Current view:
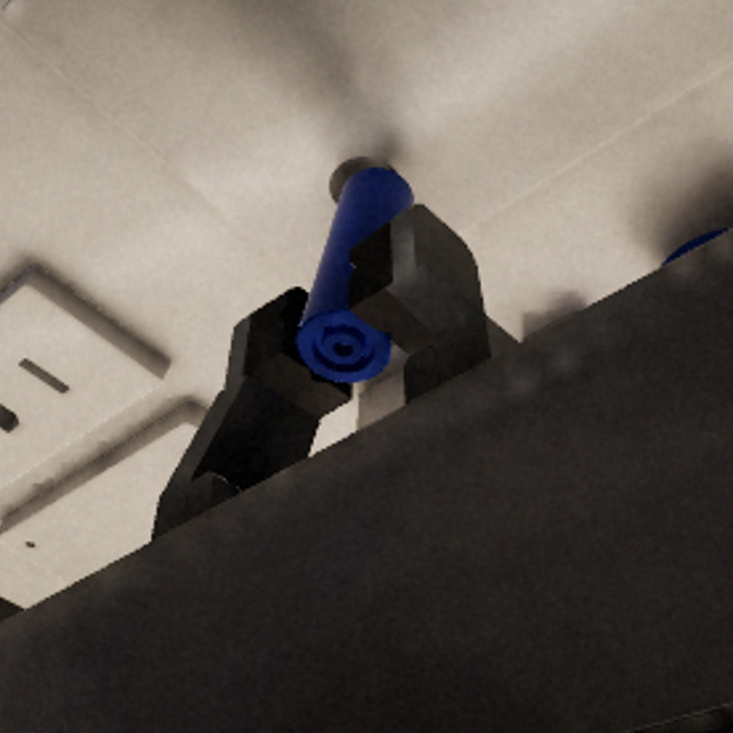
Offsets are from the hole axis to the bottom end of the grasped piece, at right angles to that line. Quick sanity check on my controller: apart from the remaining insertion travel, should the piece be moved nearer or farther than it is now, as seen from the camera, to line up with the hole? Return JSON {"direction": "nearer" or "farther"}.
{"direction": "farther"}

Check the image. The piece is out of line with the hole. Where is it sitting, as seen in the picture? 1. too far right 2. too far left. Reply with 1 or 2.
1

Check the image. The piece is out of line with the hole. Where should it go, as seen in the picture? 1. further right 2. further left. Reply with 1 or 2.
2

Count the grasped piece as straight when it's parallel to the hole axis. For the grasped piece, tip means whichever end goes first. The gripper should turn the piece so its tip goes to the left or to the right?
So the tip goes to the left.

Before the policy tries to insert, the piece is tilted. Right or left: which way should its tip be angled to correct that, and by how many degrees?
Left, 4 degrees

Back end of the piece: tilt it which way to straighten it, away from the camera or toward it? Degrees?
Away from the camera, 4°

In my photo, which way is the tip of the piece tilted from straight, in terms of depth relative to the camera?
Away from the camera
